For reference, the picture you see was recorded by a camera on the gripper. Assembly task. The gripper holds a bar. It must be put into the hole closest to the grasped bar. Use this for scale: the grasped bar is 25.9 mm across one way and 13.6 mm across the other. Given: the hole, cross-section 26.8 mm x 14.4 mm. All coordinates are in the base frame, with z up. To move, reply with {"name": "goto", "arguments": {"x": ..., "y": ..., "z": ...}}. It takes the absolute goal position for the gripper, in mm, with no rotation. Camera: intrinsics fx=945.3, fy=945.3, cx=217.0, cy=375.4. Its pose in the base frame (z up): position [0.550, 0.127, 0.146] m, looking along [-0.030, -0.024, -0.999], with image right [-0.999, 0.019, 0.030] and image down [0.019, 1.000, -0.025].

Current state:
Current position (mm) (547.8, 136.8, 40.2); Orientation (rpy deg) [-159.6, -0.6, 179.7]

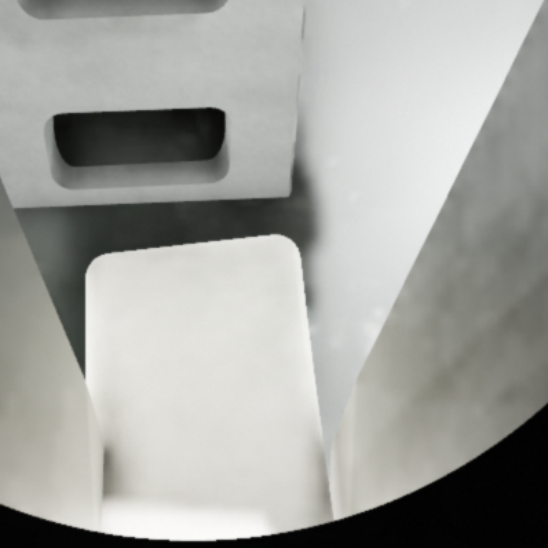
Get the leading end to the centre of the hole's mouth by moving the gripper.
{"name": "goto", "arguments": {"x": 555.4, "y": 117.0, "z": 19.5}}
